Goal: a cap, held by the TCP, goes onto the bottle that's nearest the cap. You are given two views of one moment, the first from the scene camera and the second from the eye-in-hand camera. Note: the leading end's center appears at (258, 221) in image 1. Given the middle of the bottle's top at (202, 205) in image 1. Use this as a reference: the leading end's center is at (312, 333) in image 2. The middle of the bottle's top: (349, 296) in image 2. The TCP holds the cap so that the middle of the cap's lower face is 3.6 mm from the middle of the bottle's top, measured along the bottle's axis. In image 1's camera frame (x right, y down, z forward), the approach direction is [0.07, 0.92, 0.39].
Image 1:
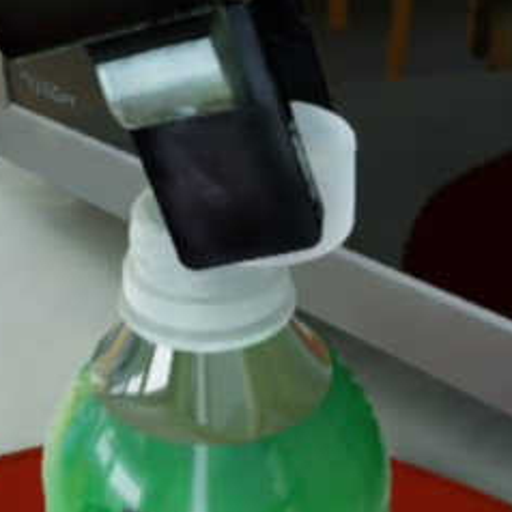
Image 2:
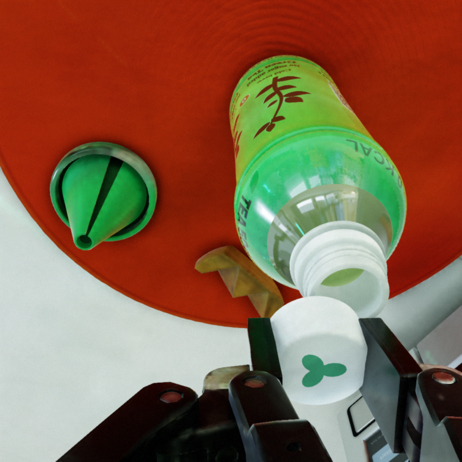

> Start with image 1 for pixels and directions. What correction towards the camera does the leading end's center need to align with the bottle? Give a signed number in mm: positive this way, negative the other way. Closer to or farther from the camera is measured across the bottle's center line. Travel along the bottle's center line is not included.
-12.8
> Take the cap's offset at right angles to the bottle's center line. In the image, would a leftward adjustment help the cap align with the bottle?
Yes
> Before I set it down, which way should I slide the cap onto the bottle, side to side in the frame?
Left
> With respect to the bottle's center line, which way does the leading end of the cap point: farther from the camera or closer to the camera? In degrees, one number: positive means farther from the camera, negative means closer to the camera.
0
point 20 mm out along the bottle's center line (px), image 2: (363, 339)
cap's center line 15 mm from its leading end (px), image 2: (319, 367)
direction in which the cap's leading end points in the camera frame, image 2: [-0.02, -0.51, 0.86]
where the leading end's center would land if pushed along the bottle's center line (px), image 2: (310, 325)
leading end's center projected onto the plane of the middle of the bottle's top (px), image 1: (258, 240)
